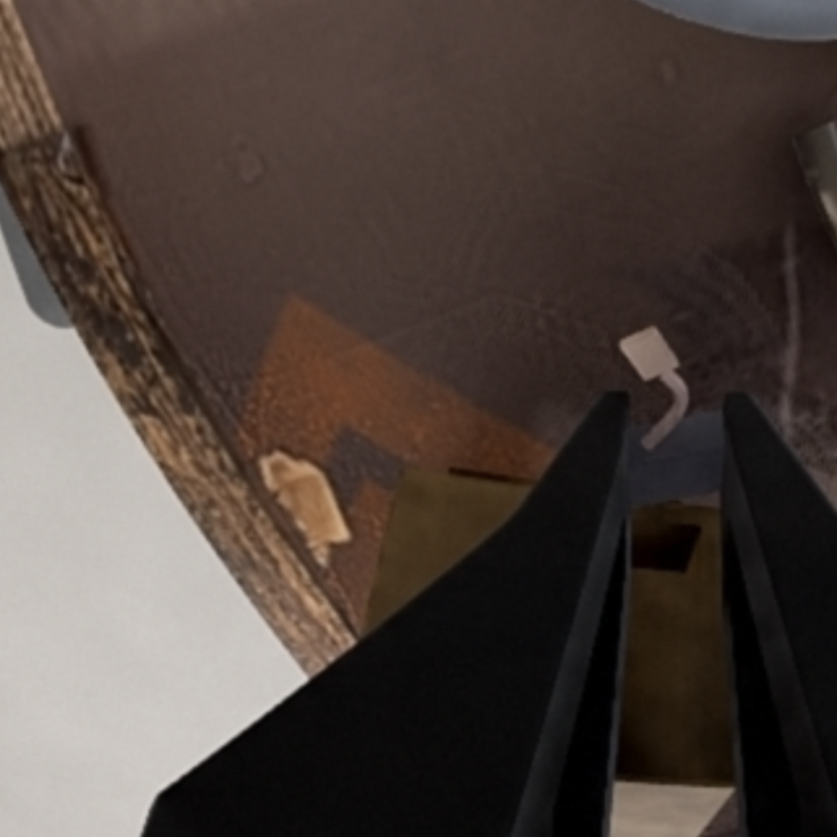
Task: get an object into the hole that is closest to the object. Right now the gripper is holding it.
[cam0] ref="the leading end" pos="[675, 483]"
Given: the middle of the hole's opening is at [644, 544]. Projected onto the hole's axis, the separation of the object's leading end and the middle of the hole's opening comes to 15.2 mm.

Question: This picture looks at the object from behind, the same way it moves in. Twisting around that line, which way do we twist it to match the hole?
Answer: Clockwise.
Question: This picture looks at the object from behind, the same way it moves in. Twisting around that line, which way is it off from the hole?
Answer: Counterclockwise.
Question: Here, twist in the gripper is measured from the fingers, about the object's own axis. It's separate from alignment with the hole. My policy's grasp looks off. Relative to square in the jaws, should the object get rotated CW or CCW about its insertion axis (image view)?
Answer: CW
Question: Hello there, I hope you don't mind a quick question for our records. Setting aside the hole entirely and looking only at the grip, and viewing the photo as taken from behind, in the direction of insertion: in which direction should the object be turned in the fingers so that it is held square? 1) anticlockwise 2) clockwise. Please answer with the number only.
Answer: 2
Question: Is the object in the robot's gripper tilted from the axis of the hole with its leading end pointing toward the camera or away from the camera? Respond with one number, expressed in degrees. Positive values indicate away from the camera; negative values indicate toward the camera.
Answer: 5.5
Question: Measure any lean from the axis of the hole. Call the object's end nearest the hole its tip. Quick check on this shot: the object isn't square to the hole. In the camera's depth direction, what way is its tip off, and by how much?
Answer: Away from the camera, 5.5°
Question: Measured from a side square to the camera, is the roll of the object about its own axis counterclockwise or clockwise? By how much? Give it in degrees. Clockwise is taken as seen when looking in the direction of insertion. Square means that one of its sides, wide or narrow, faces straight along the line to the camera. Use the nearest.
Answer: Counterclockwise, 9.5°
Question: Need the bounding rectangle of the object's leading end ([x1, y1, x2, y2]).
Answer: [621, 456, 731, 510]
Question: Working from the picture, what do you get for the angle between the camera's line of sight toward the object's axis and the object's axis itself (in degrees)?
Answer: 30.8°
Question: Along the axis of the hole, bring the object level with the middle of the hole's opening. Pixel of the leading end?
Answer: [657, 545]
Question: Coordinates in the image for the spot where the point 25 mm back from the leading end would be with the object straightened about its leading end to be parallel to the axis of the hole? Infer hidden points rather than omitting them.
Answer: [713, 346]
